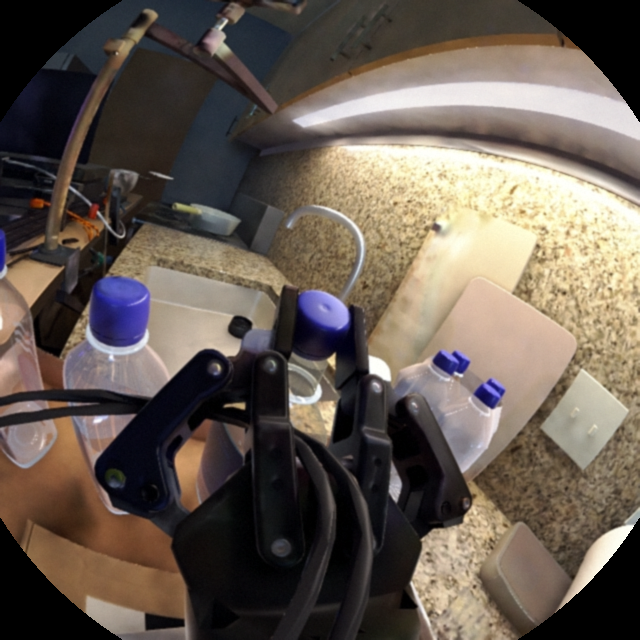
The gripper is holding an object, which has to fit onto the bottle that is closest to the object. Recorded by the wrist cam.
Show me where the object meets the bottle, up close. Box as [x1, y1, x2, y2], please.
[270, 260, 390, 380]
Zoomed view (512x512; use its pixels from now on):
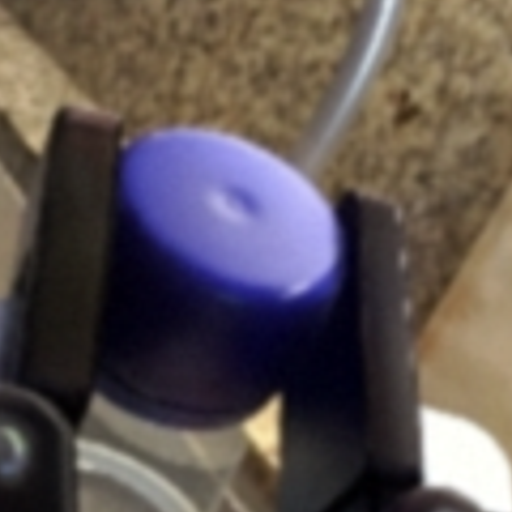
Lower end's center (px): (166, 336)
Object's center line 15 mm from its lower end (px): (212, 248)
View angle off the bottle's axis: 63°
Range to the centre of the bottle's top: 13.4 cm
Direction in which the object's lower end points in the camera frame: [-0.37, 0.70, 0.61]
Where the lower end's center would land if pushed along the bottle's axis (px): (140, 387)
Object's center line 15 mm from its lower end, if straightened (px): (220, 229)
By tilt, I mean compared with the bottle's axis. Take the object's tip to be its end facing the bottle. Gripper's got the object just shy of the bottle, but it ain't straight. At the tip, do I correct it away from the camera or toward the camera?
Toward
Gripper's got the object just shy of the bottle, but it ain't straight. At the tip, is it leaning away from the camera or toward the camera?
Away
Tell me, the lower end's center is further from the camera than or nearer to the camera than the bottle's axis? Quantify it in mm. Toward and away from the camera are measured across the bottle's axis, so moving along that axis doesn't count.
2 mm further
